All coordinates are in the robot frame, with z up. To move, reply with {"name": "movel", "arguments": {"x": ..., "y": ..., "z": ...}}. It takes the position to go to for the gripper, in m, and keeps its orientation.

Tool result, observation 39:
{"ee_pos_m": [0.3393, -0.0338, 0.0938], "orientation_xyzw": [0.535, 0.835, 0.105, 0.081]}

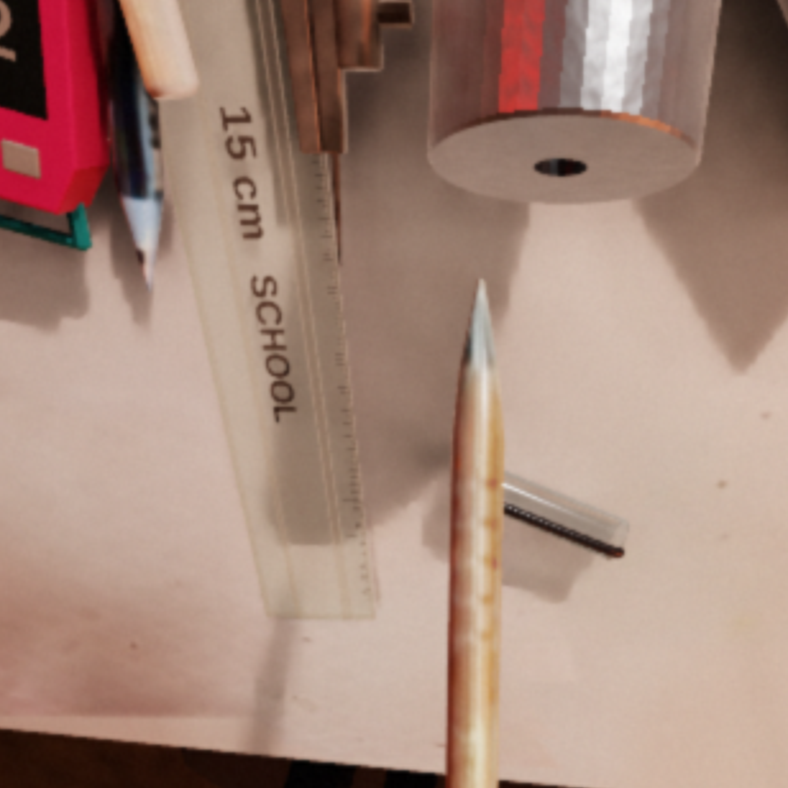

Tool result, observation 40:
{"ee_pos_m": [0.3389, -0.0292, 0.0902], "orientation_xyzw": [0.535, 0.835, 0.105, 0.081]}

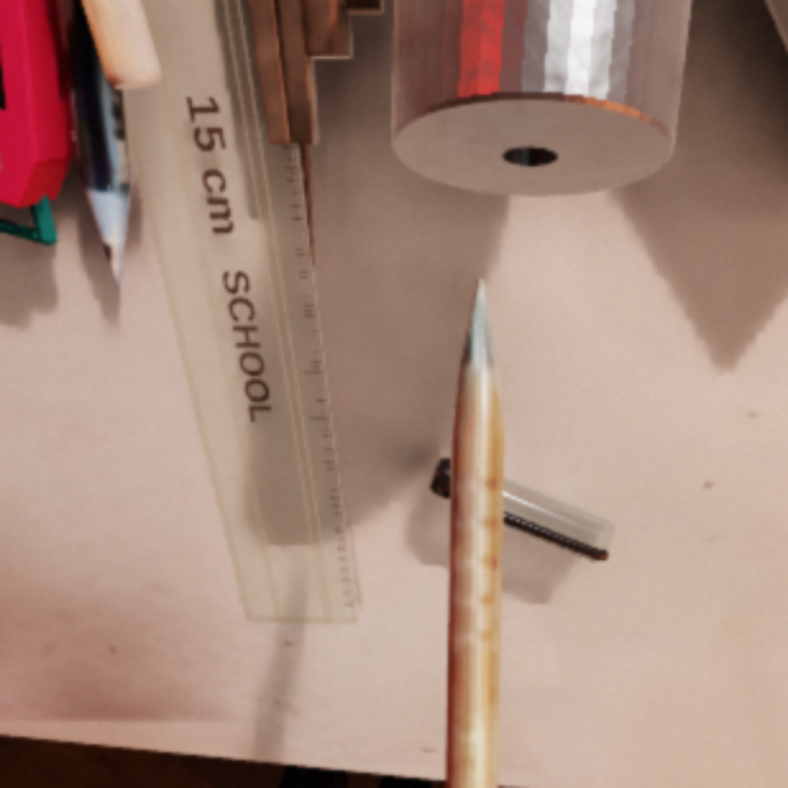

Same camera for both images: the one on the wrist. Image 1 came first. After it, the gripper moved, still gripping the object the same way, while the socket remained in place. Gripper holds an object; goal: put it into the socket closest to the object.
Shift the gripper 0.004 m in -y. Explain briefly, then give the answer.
Now at [0.3389, -0.0292, 0.0902]
Move by [0.0000, -0.0040, 0.0000]
x: 0.3389 + 0.0000 = 0.3389
y: -0.0292 - 0.0040 = -0.0332
z: 0.0902 + 0.0000 = 0.0902
So: {"name": "movel", "arguments": {"x": 0.3389, "y": -0.0332, "z": 0.0902}}
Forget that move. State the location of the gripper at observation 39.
[0.3393, -0.0338, 0.0938]
